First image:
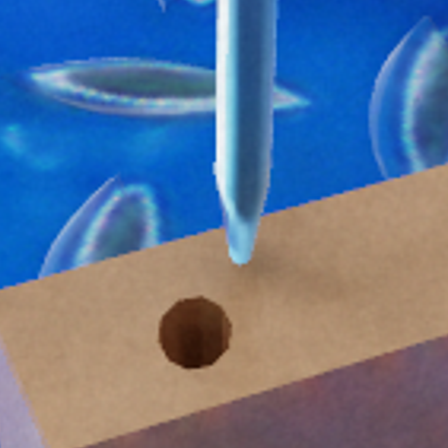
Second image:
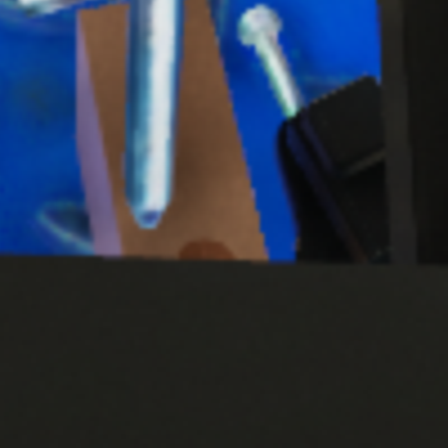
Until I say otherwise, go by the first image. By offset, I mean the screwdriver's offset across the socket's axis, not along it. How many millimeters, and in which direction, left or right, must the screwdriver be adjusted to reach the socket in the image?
4 mm, left
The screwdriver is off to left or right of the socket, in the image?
Right
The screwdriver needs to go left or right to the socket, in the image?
Left
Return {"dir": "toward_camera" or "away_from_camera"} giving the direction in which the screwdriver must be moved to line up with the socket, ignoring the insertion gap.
{"dir": "toward_camera"}
